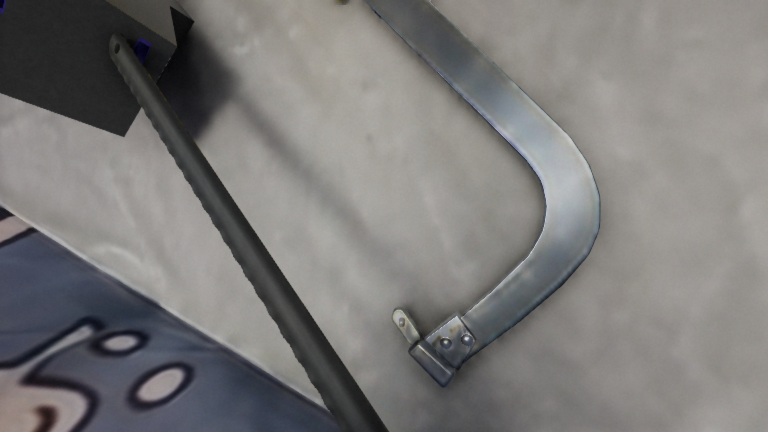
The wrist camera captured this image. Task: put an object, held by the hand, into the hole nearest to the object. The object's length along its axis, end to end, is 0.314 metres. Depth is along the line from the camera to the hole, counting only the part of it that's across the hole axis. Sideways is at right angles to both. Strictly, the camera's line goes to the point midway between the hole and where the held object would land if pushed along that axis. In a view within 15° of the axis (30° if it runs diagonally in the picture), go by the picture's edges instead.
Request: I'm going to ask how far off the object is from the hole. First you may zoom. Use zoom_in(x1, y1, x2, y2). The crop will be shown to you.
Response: zoom_in(60, 0, 180, 120)
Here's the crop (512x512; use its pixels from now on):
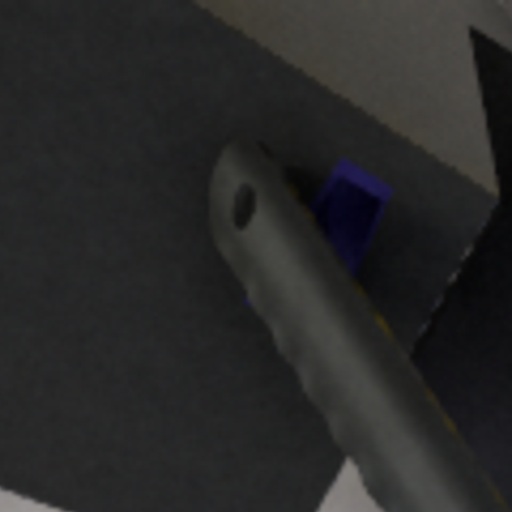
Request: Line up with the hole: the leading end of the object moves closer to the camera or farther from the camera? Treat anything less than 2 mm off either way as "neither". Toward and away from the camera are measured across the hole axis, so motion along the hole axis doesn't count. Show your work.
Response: Leading end at (221, 166), hole at (333, 253)
Gap along the axis ≈ 1.2 mm
Pushed straight in, it lands at (222, 161)
Its miss has a component of 51.5 px closer to the camera
Scale that way ≈ 10.73 px/mm
Offset = 51.5 / 10.73 = 4.8 mm
Final answer: farther
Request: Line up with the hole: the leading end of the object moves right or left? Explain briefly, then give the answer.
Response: Leading end at (221, 166), hole at (333, 253)
Gap along the axis ≈ 1.2 mm
Pushed straight in, it lands at (222, 161)
Its miss has a component of 121.6 px left
Scale that way ≈ 15.74 px/mm
Offset = 121.6 / 15.74 = 7.7 mm
Final answer: right
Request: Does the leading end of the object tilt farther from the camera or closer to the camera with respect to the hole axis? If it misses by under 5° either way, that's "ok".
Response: ok
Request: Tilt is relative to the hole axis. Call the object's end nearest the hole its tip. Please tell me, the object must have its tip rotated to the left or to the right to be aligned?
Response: To the right.
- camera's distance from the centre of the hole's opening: 16.4 cm
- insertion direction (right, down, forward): [-0.47, -0.71, 0.52]
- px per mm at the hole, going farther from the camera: 10.2
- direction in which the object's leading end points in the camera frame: [-0.63, -0.73, 0.28]
